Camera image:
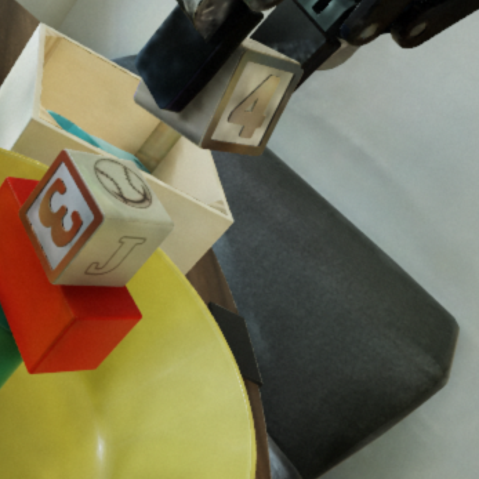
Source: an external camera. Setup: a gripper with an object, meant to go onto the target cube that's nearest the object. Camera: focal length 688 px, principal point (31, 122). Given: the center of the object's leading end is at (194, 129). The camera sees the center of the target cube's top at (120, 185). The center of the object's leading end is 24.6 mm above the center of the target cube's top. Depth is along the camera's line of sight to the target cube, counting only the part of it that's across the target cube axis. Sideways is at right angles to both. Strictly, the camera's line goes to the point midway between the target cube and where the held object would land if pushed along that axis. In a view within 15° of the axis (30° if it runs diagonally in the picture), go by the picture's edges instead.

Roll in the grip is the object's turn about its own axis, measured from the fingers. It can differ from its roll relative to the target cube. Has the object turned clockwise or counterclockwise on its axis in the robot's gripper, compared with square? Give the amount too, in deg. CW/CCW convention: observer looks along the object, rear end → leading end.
counterclockwise, 6°

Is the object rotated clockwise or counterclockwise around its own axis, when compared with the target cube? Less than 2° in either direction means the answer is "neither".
counterclockwise

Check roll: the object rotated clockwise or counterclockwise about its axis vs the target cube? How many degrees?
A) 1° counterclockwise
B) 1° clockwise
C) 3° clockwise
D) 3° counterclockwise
D

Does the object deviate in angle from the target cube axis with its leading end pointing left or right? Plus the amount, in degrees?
right, 13°

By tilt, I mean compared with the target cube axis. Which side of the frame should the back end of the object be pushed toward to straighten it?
Right

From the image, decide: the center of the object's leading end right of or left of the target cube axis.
right

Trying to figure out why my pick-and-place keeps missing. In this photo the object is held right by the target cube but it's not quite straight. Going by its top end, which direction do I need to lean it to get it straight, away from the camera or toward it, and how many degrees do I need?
Toward the camera, 7°

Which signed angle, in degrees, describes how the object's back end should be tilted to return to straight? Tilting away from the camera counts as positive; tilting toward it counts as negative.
-7°

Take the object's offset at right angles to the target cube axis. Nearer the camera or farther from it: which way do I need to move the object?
Nearer the camera.

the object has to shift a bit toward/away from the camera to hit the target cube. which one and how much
toward, 12.1 mm
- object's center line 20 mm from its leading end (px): (223, 69)
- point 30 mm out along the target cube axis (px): (178, 112)
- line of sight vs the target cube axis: 63°
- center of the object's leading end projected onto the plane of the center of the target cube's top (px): (148, 186)
